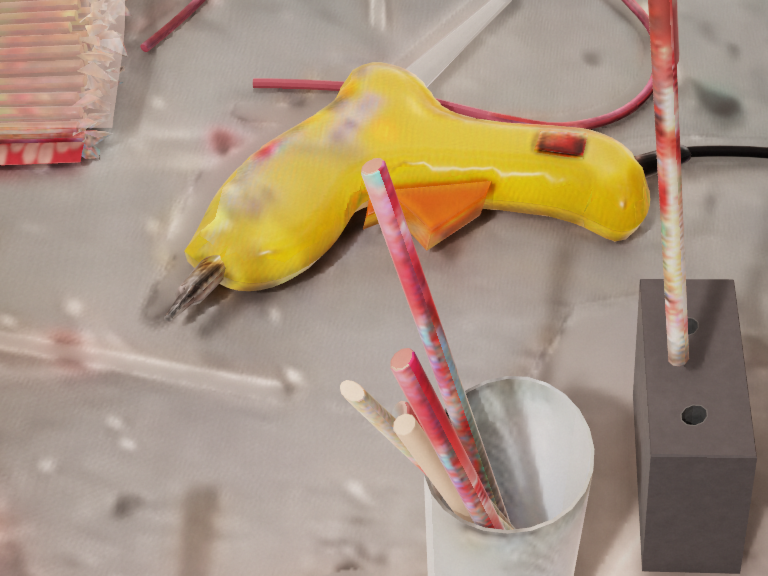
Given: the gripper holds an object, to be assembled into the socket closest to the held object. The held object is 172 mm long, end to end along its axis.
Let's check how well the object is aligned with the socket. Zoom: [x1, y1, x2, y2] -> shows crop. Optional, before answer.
[530, 250, 740, 460]
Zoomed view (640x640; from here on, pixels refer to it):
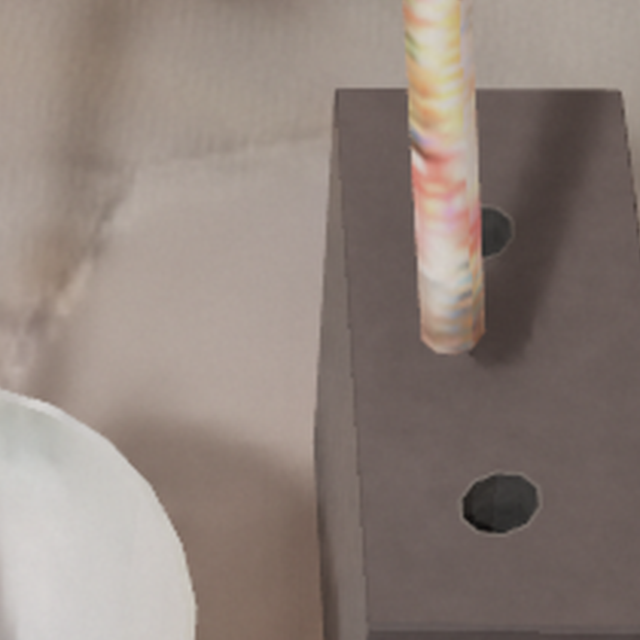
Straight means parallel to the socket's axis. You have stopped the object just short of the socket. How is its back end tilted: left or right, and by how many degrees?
Left, 5°
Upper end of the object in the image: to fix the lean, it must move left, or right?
right
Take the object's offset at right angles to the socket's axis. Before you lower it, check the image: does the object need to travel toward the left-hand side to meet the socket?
No
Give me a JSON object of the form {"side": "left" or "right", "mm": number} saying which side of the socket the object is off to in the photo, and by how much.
{"side": "left", "mm": 4.6}
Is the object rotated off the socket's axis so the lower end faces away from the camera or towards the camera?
away
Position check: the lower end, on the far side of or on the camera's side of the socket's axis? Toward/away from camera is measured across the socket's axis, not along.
far side
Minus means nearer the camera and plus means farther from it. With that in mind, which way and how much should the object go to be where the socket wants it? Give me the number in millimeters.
-3.4 mm
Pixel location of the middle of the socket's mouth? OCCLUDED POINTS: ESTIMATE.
(500, 503)
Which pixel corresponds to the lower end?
(453, 333)
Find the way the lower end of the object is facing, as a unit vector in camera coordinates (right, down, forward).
[0.17, 0.68, 0.71]
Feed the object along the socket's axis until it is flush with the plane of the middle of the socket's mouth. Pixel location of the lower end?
(441, 463)
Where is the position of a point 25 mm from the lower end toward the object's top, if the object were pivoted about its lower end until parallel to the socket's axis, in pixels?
(475, 85)
